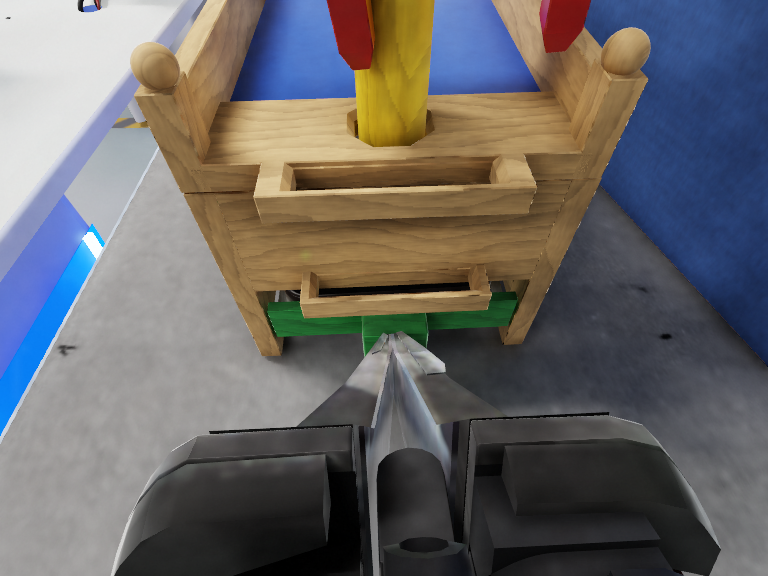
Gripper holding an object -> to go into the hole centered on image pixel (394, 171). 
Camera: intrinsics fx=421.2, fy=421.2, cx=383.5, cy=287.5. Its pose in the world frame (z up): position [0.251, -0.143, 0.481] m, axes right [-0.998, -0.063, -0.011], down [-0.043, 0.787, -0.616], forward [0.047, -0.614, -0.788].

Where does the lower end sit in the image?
(455, 56)

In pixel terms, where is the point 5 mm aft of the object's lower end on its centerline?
(455, 32)

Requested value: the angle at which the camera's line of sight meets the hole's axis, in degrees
53.4

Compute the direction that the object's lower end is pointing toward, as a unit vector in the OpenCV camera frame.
[0.13, 0.47, 0.87]

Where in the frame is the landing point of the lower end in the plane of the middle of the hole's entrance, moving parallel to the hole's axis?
(445, 143)

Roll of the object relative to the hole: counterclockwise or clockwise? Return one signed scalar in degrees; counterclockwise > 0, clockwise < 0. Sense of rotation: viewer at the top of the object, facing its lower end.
-6.2

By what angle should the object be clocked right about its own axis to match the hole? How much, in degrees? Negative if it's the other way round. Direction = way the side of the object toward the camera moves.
6.2

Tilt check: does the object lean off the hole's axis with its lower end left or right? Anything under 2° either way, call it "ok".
Right

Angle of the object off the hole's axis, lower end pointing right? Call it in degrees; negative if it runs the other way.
6.0

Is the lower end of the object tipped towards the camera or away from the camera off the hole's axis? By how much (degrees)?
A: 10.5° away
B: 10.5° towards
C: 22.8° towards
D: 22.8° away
A

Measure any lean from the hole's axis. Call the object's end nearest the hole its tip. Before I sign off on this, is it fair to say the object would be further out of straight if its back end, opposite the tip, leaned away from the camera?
No

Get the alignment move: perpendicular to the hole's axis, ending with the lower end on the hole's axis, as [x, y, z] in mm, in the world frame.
[11.7, 11.7, 0.0]

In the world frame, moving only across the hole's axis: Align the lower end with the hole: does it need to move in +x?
Yes

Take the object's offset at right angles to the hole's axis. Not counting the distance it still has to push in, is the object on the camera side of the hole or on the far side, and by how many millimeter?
On the far side, 12.1 mm.

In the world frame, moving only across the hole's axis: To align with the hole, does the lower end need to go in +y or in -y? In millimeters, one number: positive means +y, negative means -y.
11.7

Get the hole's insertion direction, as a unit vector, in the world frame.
[0.00, 0.00, -1.00]
